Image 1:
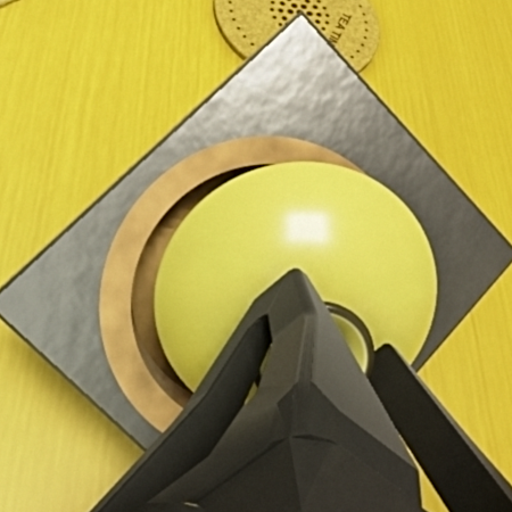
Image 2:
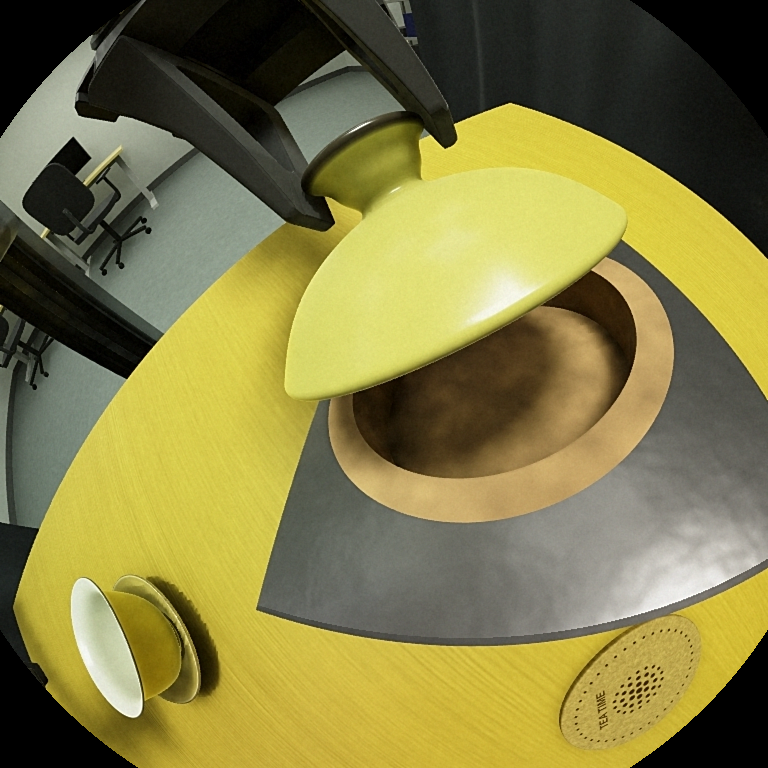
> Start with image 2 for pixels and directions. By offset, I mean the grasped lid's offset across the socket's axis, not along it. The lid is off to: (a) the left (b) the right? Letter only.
a
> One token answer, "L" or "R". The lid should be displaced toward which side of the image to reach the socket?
R
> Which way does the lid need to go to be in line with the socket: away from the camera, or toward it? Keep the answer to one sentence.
It needs to go away from the camera.
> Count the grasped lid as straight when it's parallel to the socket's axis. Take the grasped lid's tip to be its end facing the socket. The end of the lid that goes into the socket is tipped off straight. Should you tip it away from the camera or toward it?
away
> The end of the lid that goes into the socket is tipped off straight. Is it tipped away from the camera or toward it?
toward
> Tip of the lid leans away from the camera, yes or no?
No
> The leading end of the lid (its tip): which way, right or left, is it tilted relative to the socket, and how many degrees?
Right, 3°
